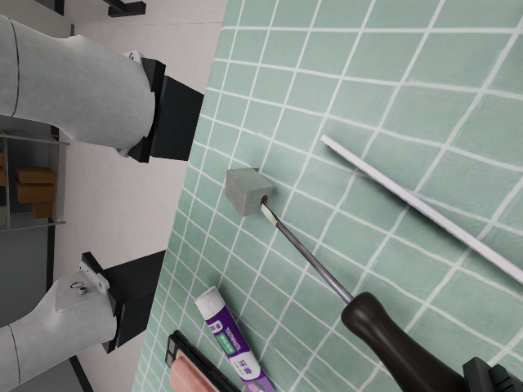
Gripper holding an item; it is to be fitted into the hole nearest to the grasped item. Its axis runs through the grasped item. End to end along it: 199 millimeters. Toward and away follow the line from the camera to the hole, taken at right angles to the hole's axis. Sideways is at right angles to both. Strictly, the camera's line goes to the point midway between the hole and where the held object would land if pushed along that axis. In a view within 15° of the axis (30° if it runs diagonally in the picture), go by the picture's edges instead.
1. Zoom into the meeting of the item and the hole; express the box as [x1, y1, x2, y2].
[200, 170, 300, 270]
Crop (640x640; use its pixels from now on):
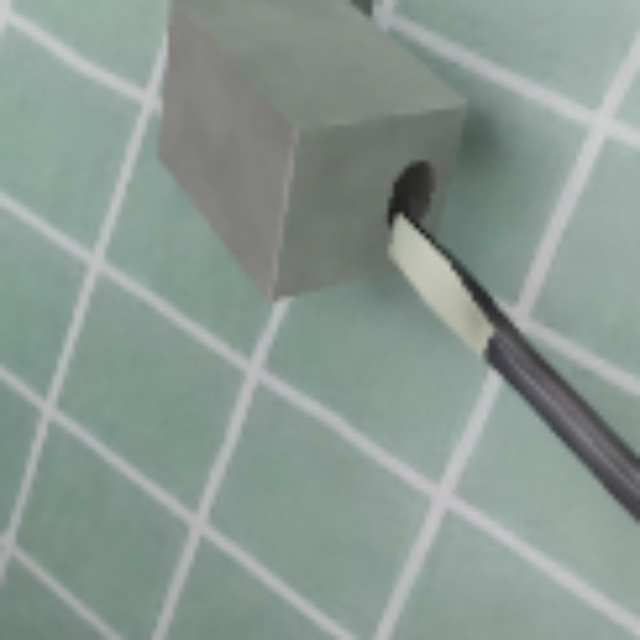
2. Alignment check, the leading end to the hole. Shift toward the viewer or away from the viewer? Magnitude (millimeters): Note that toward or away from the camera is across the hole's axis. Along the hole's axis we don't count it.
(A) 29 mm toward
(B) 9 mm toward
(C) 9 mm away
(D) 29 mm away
C
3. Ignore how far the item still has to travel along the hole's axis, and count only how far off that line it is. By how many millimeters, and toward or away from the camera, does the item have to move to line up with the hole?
9 mm away from the camera.
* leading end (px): [395, 232]
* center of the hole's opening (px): [411, 197]
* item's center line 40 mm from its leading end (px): [566, 412]
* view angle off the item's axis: 51 degrees
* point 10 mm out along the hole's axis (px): [446, 232]
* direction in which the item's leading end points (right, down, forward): [-0.53, -0.53, 0.66]
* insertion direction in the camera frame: [-0.52, -0.52, 0.68]
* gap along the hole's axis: 10 mm
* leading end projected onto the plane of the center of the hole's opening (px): [360, 195]
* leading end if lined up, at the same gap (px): [447, 233]
